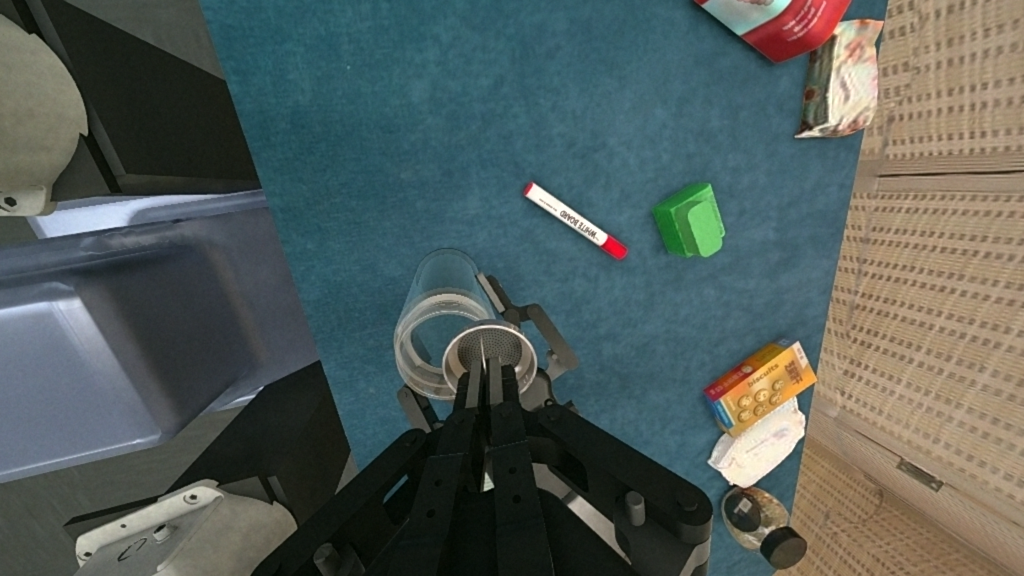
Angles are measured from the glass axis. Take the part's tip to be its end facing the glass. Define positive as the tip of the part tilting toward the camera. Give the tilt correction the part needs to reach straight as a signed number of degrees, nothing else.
-6
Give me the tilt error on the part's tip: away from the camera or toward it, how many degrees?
Toward the camera, 6°
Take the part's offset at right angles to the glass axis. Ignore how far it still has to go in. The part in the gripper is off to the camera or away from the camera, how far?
To the camera, 5.7 mm.
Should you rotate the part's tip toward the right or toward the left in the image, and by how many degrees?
Toward the left, 7°
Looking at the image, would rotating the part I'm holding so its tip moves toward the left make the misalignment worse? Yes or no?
No
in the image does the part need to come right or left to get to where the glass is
left
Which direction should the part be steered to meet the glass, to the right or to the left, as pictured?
It should be steered to the left.
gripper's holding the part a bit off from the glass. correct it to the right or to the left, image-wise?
to the left
